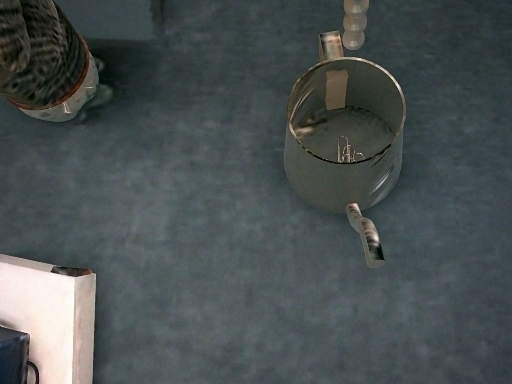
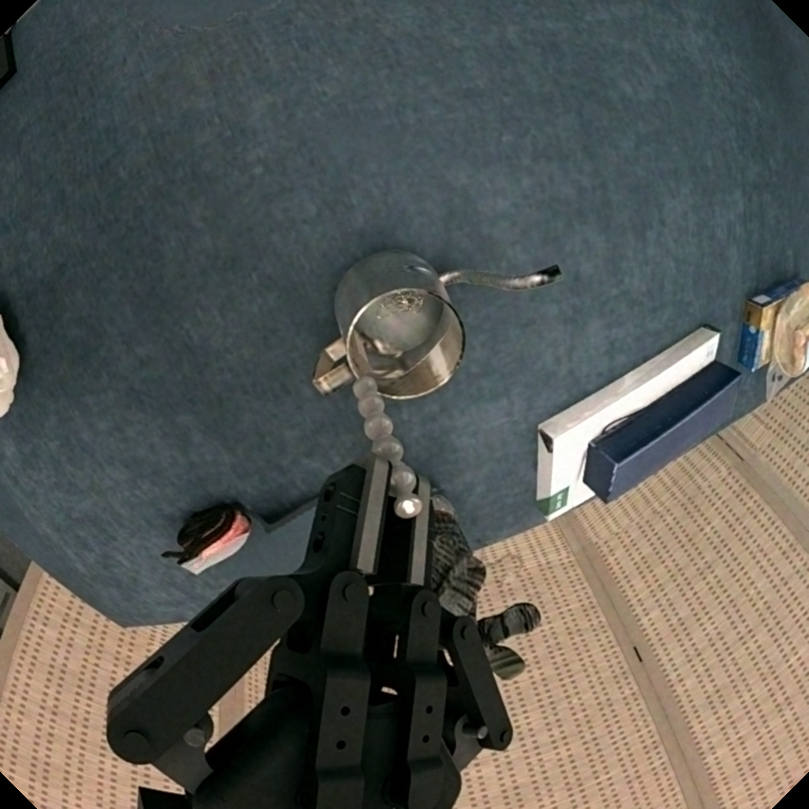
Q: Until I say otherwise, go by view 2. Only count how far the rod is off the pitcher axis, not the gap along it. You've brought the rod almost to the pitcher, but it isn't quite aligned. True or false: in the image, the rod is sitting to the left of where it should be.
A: True
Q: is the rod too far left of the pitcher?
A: yes
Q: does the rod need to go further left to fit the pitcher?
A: no
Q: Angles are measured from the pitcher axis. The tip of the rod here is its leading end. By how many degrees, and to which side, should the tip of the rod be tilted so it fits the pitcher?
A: 6.3° to the right
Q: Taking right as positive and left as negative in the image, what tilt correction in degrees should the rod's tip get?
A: 6.3°
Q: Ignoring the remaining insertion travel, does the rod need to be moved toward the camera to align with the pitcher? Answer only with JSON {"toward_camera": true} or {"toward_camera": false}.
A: {"toward_camera": true}
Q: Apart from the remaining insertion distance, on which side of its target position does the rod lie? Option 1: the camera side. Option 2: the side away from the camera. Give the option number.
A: 2
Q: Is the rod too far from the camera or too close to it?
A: Too far from the camera, by 1.6 mm.
